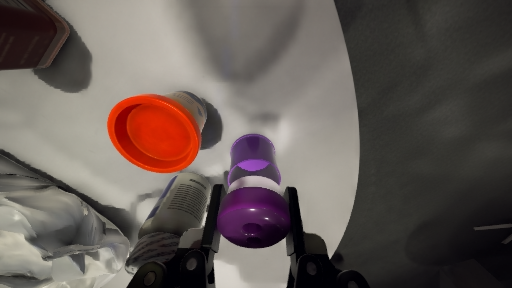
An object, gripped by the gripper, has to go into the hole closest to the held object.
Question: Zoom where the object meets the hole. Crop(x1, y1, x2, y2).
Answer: crop(180, 130, 310, 260)
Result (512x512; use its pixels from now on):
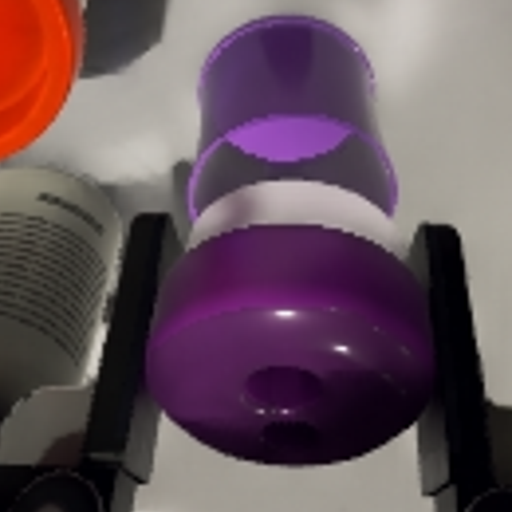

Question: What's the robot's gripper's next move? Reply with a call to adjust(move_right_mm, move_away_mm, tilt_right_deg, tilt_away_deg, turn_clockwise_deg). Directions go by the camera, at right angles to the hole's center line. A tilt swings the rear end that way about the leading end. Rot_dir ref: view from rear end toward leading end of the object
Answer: adjust(0.3, 0.1, 5, -5, 0)
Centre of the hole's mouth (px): (293, 200)
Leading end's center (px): (295, 257)
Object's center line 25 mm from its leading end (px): (288, 391)
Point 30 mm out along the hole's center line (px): (300, 323)
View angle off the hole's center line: 41°
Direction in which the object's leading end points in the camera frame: [0.03, -0.56, 0.83]
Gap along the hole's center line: 15.7 mm
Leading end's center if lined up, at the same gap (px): (296, 257)
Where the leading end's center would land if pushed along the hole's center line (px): (291, 200)
